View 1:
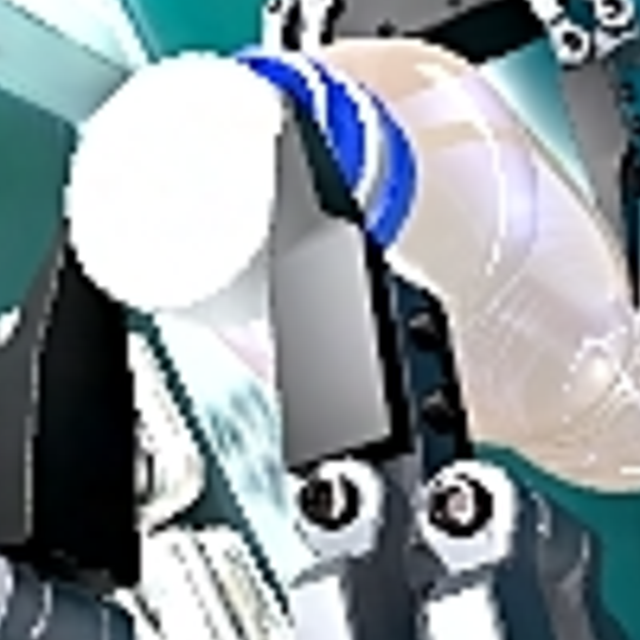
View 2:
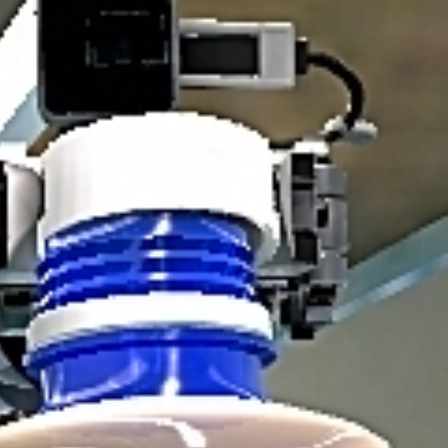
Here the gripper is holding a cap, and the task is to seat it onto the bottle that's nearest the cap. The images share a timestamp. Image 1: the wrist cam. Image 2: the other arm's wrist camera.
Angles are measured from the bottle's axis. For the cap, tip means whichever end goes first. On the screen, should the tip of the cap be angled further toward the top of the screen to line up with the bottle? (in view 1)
No
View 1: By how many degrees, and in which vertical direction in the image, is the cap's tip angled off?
2.8° up
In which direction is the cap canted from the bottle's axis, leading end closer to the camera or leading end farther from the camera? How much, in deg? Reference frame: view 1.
farther, 3.2°
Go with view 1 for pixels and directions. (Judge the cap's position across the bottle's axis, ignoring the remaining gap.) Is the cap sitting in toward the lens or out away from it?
in
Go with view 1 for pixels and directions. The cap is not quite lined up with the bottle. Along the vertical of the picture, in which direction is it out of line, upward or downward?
Downward
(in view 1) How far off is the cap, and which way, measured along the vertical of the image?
10 mm toward the bottom
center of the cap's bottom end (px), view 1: x=229, y=206
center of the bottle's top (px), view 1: x=241, y=134
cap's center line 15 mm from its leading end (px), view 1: x=168, y=176
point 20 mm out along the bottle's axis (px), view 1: x=163, y=79
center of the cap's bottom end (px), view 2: x=159, y=251
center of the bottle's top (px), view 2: x=144, y=242
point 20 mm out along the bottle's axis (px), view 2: x=138, y=113
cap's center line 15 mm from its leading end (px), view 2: x=154, y=160
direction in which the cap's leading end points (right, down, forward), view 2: [0.04, 0.98, -0.18]
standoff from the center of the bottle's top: 2 mm
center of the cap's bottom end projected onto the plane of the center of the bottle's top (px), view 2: x=160, y=263
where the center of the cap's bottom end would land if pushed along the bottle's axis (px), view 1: x=236, y=210
